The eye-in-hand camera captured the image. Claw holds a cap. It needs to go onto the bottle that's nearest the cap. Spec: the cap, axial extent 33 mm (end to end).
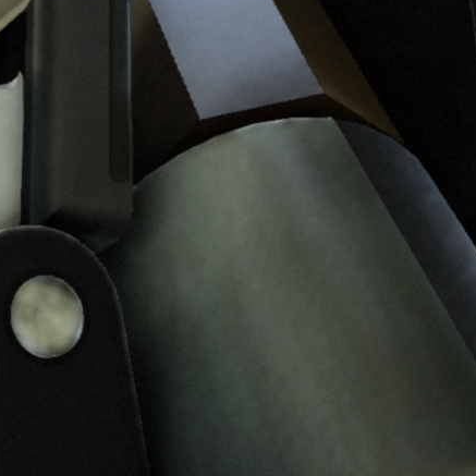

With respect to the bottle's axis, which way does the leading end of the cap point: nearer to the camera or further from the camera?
nearer
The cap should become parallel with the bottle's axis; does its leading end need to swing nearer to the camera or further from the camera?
further
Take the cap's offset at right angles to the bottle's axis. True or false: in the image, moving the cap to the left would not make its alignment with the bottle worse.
False
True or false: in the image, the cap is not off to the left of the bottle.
False
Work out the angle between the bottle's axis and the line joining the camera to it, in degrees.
45
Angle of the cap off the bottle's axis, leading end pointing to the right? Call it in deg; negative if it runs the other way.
-1
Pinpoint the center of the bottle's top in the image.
(264, 225)
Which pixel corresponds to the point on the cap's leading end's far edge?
(301, 381)
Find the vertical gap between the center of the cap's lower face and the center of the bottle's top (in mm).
3.1
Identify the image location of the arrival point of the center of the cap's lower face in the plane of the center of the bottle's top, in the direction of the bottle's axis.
(239, 239)
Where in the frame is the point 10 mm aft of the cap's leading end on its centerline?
(296, 366)
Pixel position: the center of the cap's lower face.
(251, 266)
